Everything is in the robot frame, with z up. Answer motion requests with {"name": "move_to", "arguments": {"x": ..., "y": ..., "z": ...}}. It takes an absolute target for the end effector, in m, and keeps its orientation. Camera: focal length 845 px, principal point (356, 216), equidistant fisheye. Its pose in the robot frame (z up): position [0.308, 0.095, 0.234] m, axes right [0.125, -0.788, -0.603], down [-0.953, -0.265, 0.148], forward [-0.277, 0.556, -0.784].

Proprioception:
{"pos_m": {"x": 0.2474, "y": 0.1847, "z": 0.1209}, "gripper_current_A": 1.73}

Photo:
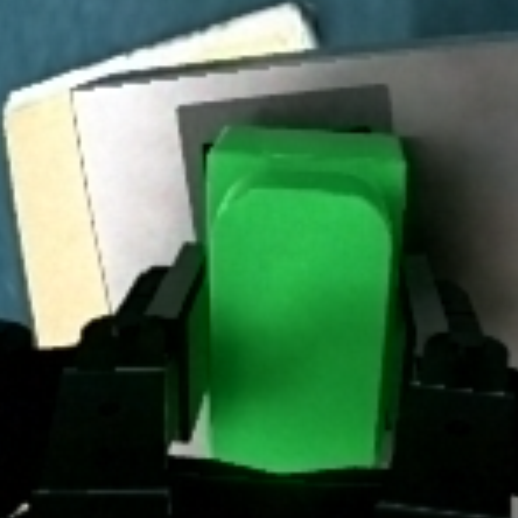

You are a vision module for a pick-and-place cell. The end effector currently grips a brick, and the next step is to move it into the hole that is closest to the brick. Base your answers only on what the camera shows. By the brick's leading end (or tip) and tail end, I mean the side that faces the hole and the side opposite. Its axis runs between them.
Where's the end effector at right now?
{"x": 0.2474, "y": 0.1847, "z": 0.1209}

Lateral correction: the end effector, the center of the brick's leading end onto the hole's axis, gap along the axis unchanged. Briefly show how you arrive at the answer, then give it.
Now at {"x": 0.2474, "y": 0.1847, "z": 0.1209}
Move by {"x": -0.0019, "y": -0.0001, "z": -0.0001}
x: 0.2474 - 0.0019 = 0.2455
y: 0.1847 - 0.0001 = 0.1846
z: 0.1209 - 0.0001 = 0.1208
Answer: {"name": "move_to", "arguments": {"x": 0.2455, "y": 0.1846, "z": 0.1208}}

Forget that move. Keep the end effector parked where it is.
{"name": "move_to", "arguments": {"x": 0.2474, "y": 0.1847, "z": 0.1209}}
